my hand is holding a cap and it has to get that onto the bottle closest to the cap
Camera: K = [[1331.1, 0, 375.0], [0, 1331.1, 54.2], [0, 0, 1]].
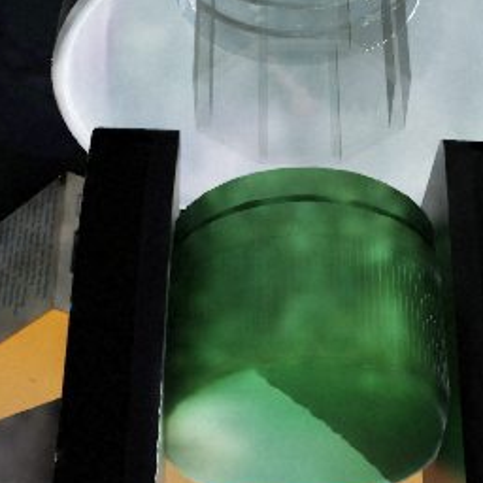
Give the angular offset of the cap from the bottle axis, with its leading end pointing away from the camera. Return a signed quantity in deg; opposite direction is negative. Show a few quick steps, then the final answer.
If it were straight, the cap would be seen about 61° from end-on
It's seen about 53° from end-on
Its tail end leans 61 - 53 = 8° towards the camera, so its leading end points away from the camera
Answer: 8

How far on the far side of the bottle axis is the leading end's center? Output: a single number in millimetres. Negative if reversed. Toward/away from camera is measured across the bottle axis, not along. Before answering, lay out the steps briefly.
Leading end at (302, 253), bottle at (302, 106)
Gap along the axis ≈ 9.9 mm
Pushed straight on, it lands at (300, 162)
Its miss has a component of 56.2 px away from the camera
Scale that way ≈ 6.0 px/mm
Offset = 56.2 / 6.0 = 9.4 mm
Answer: 9.4

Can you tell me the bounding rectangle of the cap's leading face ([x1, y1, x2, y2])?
[165, 165, 437, 330]

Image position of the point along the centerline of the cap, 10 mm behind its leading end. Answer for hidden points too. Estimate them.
(303, 347)

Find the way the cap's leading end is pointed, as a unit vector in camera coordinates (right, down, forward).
[-0.05, -0.70, 0.71]

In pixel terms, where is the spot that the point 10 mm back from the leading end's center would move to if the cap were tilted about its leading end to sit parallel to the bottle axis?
(304, 355)
